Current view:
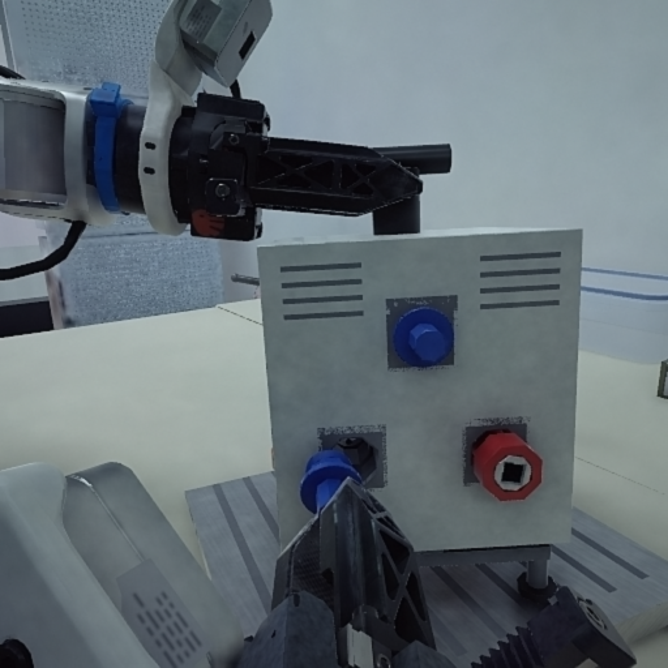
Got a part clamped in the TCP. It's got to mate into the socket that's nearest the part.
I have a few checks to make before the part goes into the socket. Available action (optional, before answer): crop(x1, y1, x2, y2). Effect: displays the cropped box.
crop(250, 390, 410, 550)
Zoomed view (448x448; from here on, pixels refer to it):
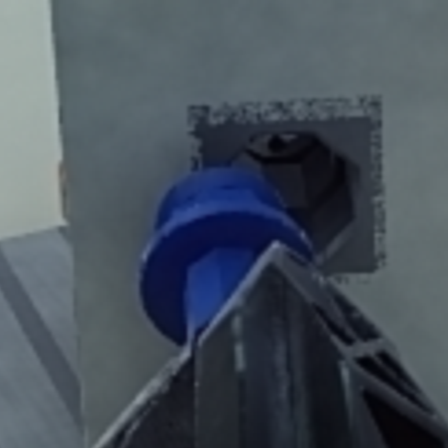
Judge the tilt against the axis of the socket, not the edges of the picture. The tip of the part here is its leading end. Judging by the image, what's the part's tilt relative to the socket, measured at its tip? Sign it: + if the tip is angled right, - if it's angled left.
-3°
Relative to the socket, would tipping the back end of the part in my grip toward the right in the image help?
No
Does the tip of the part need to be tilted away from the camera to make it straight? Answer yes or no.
yes
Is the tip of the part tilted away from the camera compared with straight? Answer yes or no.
no
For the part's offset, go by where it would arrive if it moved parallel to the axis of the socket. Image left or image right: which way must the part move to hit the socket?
Image right
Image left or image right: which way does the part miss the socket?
Image left
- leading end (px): [219, 214]
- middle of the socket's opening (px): [289, 198]
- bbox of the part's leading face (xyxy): [158, 162, 281, 264]
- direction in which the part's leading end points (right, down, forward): [-0.08, -0.36, 0.93]
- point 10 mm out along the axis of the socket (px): [293, 230]
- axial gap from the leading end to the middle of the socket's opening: 4.9 mm
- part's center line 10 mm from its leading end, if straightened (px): [220, 247]
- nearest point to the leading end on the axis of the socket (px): [291, 213]
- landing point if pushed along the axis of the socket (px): [219, 199]
